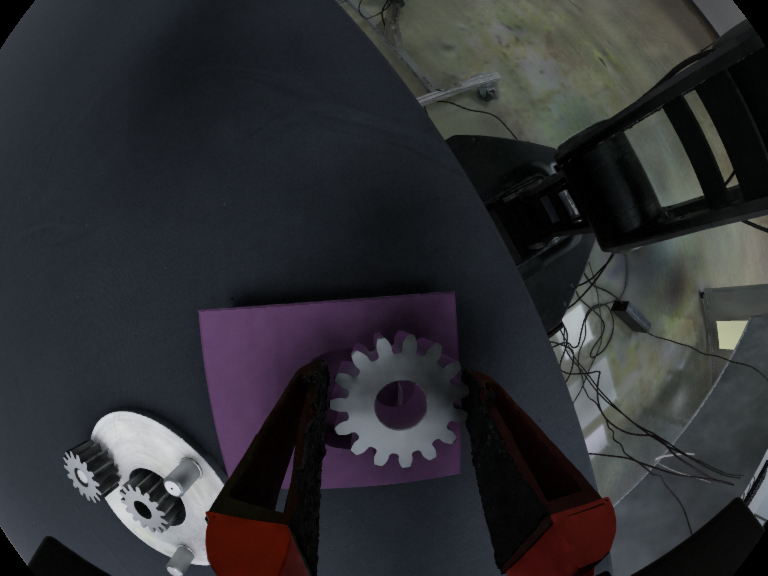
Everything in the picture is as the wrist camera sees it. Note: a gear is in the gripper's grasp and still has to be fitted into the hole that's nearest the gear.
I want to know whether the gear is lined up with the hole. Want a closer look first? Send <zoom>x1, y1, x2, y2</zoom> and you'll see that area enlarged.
<zoom>250, 240, 560, 550</zoom>
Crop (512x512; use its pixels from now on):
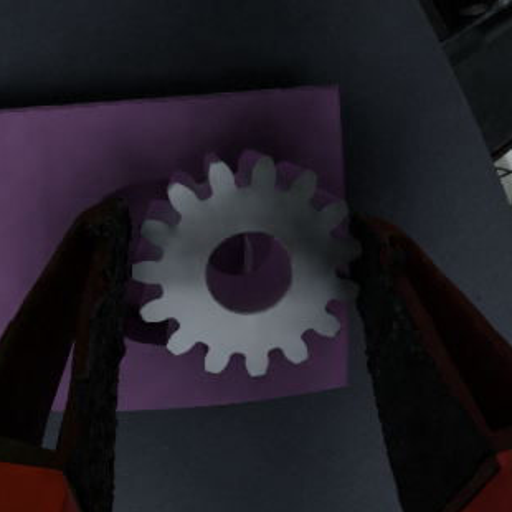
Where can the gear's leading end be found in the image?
[236, 242]
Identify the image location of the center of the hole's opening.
[162, 266]
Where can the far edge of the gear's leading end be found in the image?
[245, 328]
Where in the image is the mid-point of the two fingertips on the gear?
[242, 235]
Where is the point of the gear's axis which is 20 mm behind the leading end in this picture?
[247, 266]
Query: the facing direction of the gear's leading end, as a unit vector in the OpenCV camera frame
[-0.07, 0.09, 0.99]
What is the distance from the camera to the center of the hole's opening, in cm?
13.5 cm
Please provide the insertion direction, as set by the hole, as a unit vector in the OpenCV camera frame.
[-0.08, 0.03, 1.00]
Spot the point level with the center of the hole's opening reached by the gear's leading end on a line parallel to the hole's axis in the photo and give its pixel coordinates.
[229, 224]
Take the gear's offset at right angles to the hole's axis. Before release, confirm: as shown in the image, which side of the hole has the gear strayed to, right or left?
Right
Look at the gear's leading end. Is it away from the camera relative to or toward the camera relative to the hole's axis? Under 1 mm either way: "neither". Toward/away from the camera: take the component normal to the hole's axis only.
Toward
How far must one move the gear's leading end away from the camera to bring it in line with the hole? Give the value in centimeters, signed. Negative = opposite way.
0.96
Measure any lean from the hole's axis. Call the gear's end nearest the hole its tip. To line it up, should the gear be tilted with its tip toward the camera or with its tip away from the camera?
Tilt it 4° with its tip toward the camera.
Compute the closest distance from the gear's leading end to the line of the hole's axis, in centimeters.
2.07 cm
